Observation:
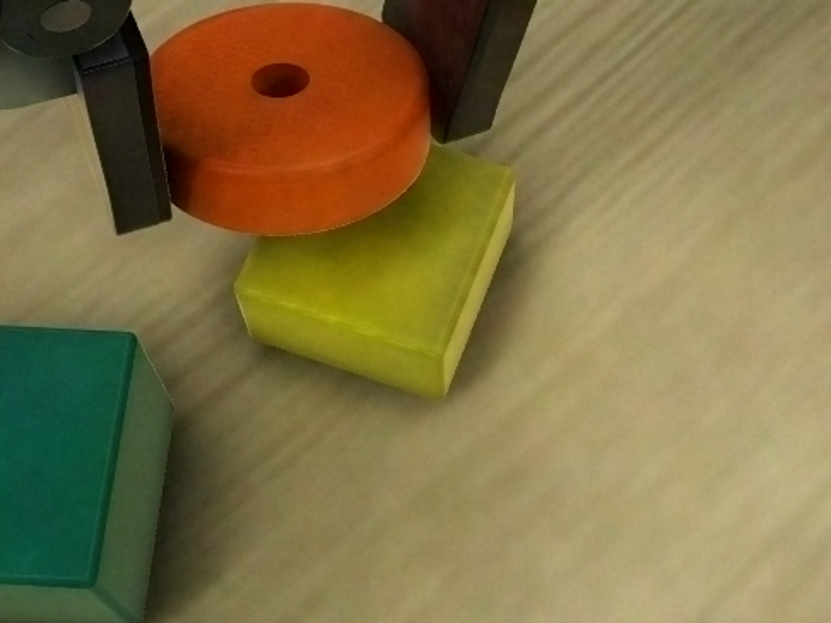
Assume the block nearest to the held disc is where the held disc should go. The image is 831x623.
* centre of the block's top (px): (377, 226)
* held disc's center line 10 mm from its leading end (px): (281, 80)
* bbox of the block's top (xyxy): [229, 104, 519, 359]
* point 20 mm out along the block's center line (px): (367, 145)
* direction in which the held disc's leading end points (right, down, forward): [-0.01, 0.65, 0.76]
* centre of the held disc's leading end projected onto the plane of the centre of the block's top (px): (300, 196)
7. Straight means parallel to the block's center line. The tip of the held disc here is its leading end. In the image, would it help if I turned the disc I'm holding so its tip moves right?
Yes
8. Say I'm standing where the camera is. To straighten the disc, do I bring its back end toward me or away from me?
Toward
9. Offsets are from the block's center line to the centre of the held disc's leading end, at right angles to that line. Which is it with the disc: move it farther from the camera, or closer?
Move it closer to the camera, 6.8 mm.
